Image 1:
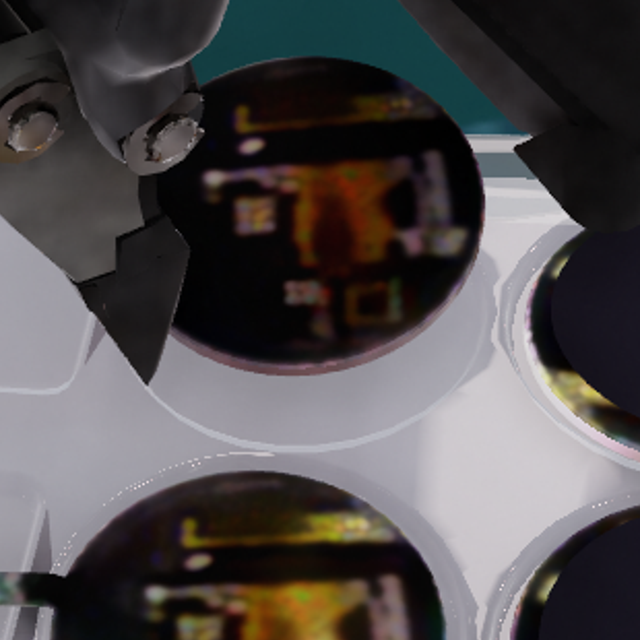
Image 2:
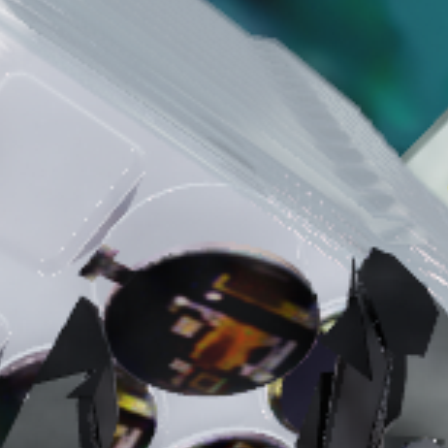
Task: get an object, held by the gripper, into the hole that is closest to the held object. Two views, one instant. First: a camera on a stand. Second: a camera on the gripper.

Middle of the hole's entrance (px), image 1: [300, 302]
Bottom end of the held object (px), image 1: [297, 217]
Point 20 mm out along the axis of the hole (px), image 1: [299, 188]
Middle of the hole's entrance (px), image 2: [200, 283]
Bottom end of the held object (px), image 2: [211, 320]
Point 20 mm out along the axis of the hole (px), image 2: [216, 336]
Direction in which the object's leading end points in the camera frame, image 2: [-0.01, -0.69, 0.72]
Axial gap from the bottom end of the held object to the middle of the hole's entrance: 14.9 mm
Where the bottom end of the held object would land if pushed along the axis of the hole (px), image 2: [200, 281]
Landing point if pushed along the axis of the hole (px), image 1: [297, 301]
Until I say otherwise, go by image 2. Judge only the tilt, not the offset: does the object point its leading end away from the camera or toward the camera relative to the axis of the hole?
Toward
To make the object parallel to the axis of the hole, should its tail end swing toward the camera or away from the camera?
Toward
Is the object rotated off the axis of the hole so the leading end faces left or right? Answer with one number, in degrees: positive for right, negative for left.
+9.7
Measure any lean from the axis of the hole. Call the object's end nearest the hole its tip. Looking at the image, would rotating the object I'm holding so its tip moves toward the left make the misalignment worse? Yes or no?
No
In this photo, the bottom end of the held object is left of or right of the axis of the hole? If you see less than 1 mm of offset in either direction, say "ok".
ok
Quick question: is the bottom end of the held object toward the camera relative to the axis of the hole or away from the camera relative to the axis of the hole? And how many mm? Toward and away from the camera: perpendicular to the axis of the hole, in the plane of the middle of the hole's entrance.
0.5 mm toward
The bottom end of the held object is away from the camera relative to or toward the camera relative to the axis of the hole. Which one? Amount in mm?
0.5 mm toward
